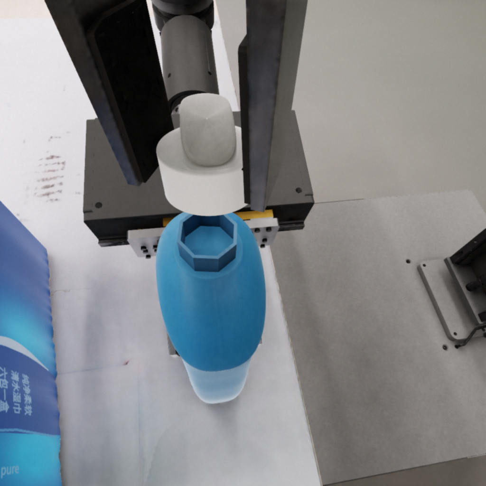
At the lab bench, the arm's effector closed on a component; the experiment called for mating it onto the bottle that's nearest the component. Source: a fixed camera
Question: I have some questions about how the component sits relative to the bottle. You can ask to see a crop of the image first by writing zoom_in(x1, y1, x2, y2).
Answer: zoom_in(70, 30, 350, 310)
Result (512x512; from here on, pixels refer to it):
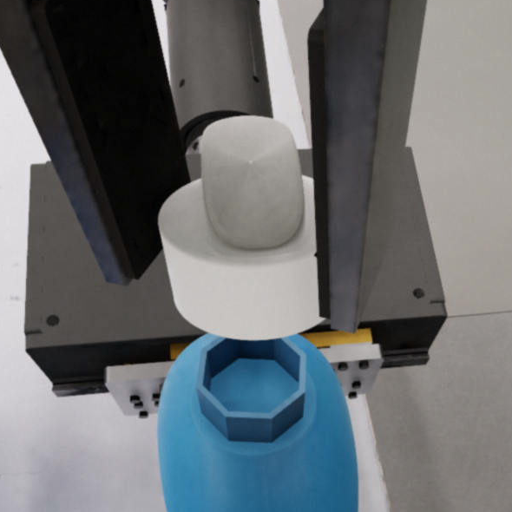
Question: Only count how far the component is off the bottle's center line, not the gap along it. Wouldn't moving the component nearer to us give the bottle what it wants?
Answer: No
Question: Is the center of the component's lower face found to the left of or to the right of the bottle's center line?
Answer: right
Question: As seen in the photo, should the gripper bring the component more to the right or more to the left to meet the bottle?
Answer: It should bring it more to the left.
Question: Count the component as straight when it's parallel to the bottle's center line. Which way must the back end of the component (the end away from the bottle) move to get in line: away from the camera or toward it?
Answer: Toward it
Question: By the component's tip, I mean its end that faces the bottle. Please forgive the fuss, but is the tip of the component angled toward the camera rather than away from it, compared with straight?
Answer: Yes
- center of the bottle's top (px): [252, 370]
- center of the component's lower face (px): [258, 287]
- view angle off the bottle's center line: 32°
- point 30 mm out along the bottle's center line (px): [247, 287]
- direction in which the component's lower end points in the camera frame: [-0.01, 0.73, 0.69]
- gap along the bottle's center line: 31.6 mm
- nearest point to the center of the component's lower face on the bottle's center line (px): [247, 282]
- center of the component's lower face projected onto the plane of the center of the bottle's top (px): [261, 375]
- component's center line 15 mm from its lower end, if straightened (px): [256, 230]
